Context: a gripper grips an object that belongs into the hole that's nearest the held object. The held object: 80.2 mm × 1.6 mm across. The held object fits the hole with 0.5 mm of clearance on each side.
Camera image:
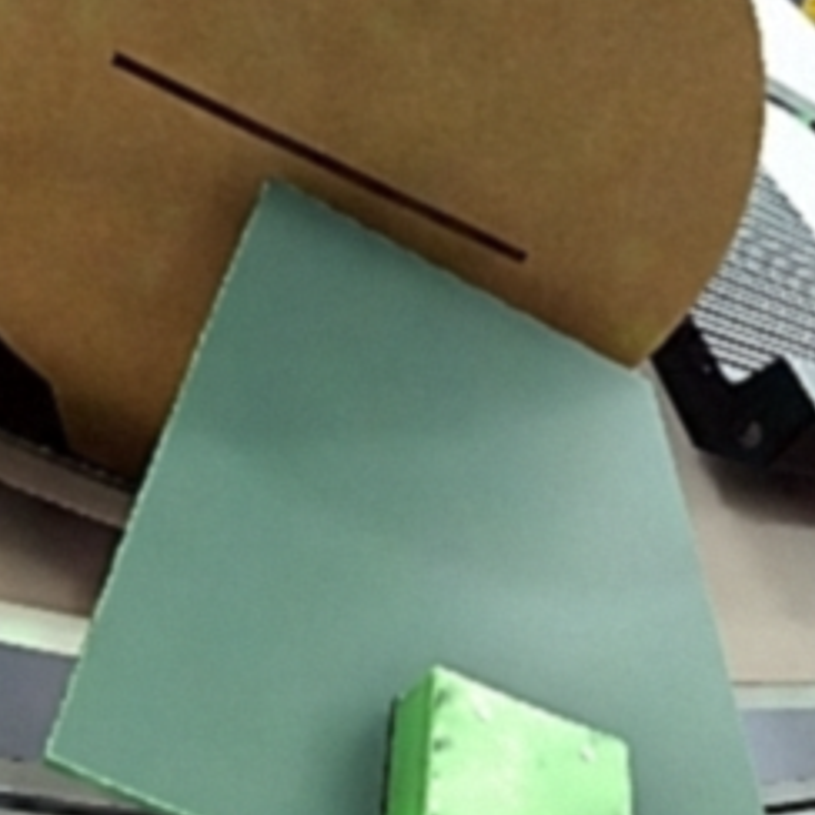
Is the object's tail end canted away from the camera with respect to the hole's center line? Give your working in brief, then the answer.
Leading end at (467, 287)
50 mm back along its center line: (469, 459)
If it were straight, that would be at (498, 496)
The difference has a component of 36.0 px towards the camera
At about 4.85 px/mm, that's 36.0 / 4.85 = 7.4 mm
Its tail end leans asin(7.4 / 50) = 9° that way, so its leading end points away from the camera
Answer: No
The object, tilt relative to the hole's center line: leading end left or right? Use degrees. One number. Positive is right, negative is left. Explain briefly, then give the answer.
Leading end at (467, 287)
50 mm back along its center line: (469, 459)
If it were straight, that would be at (498, 496)
The difference has a component of 28.0 px left
At about 7.18 px/mm, that's 28.0 / 7.18 = 3.9 mm
Its tail end leans asin(3.9 / 50) = 4° that way, so its leading end points right
Answer: +4
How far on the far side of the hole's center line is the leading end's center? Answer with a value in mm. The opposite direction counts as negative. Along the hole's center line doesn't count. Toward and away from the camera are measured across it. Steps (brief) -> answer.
Leading end at (467, 287), hole at (328, 163)
Gap along the axis ≈ 5.9 mm
Pushed straight in, it lands at (464, 268)
Its miss has a component of 113.0 px away from the camera
Scale that way ≈ 4.79 px/mm
Offset = 113.0 / 4.79 = 23.6 mm
Answer: +23.6
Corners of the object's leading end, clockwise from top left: (270, 174), (650, 381), (645, 387), (266, 181)
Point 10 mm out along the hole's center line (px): (326, 194)
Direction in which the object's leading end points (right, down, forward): [-0.01, -0.36, 0.93]
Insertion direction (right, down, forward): [-0.09, -0.49, 0.87]
